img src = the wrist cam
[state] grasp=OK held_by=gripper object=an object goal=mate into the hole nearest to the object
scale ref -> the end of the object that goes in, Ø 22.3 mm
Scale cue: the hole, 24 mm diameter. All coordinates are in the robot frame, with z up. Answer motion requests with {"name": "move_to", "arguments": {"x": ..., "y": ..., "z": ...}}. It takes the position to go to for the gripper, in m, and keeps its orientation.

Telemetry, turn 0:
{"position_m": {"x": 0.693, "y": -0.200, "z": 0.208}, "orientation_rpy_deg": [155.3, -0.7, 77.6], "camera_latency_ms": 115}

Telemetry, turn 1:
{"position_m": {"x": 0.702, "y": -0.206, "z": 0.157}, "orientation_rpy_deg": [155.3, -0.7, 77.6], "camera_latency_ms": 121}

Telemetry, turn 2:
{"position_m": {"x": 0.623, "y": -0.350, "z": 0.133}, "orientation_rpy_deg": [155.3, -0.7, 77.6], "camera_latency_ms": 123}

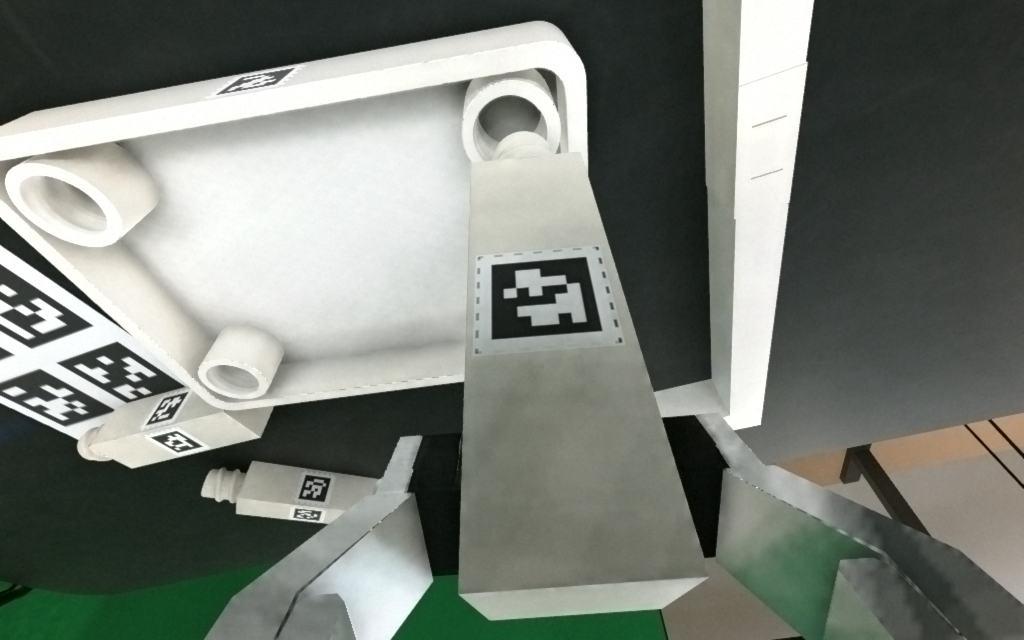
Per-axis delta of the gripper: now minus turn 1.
{"x": -0.079, "y": -0.144, "z": -0.024}
